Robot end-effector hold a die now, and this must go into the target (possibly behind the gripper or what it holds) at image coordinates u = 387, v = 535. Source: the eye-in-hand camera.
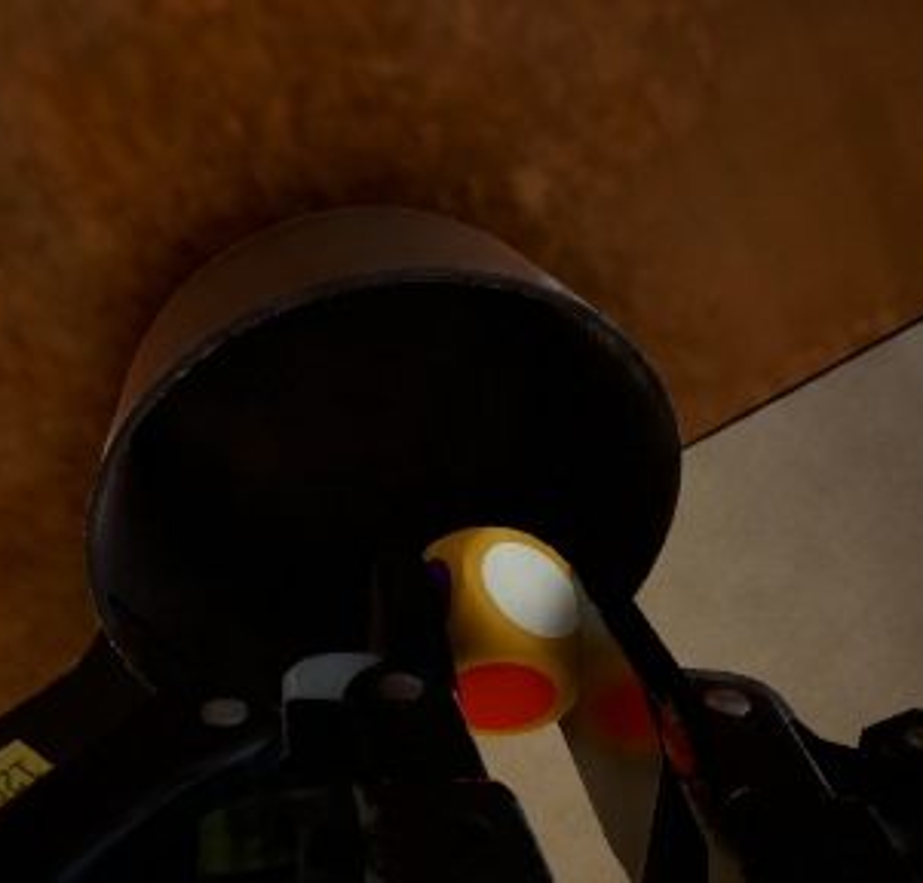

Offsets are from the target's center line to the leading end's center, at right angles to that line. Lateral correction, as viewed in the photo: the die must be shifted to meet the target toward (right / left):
Left
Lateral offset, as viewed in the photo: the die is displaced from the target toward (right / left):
Right
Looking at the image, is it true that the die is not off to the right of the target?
No
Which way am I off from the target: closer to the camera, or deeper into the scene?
Deeper into the scene.
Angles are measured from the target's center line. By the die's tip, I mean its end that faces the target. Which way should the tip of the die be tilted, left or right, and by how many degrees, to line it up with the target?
Left, 10.6 degrees
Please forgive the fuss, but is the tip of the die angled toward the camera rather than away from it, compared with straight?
Yes
